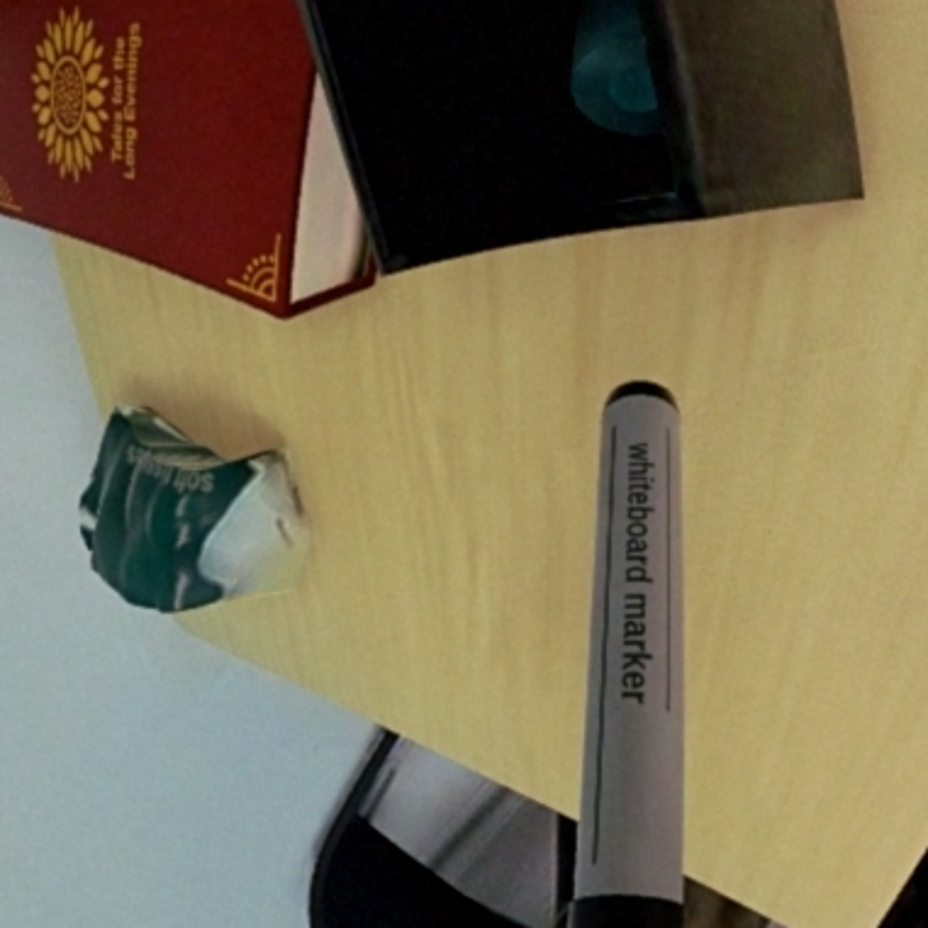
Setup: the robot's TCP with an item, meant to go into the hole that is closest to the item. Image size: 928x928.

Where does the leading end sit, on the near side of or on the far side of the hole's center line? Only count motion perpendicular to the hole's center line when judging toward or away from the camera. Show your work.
Leading end at [641, 402], hole at [639, 90]
Gap along the axis ≈ 121.7 mm
Pushed straight in, it lands at [639, 80]
Its miss has a component of 9.3 px to the near side
Scale that way ≈ 2.54 px/mm
Offset = 9.3 / 2.54 = 3.7 mm
Answer: near side
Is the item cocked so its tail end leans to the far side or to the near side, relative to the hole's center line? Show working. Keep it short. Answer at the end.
If it were straight, the item would be seen about 57° from end-on
It's seen about 43° from end-on
Its tail end leans 57 - 43 = 14° to the near side, so its leading end points to the far side
Answer: near side
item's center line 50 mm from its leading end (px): [637, 597]
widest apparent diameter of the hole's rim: 63 px
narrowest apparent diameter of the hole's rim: 44 px
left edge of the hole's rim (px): [608, 90]
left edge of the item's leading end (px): [605, 402]
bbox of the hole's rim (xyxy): [608, 67, 671, 111]
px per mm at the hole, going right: 3.6
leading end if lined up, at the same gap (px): [641, 411]
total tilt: 14°
